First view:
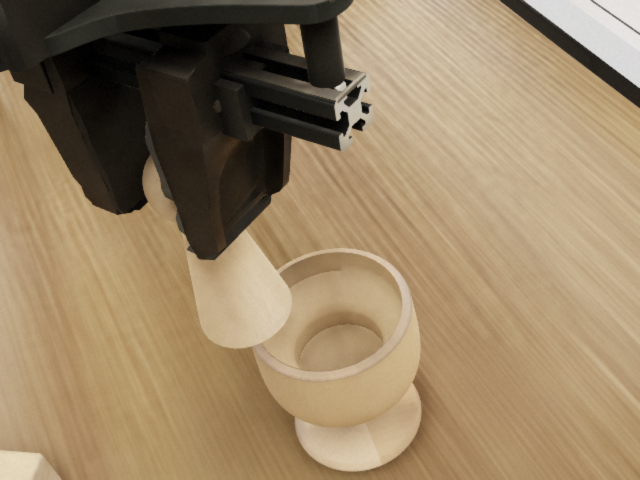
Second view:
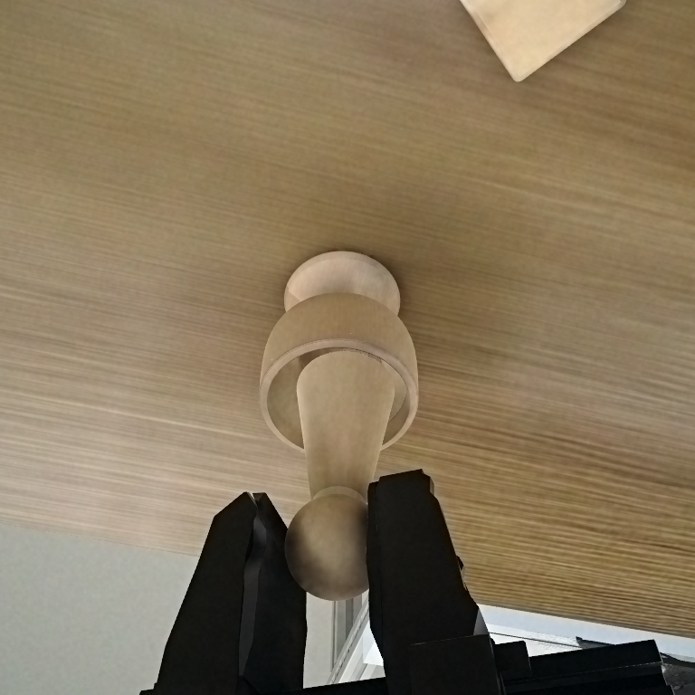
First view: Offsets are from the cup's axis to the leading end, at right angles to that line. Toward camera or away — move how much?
7 mm away from the camera.

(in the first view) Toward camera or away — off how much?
7 mm toward the camera.

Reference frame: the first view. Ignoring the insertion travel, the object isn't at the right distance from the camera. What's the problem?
It's too close to the camera.

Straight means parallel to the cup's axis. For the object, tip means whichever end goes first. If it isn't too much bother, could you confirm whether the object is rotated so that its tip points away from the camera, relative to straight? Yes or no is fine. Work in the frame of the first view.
Yes

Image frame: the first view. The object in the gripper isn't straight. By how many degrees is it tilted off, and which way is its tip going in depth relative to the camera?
2°, tip away from the camera

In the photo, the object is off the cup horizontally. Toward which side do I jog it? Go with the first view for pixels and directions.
The right side
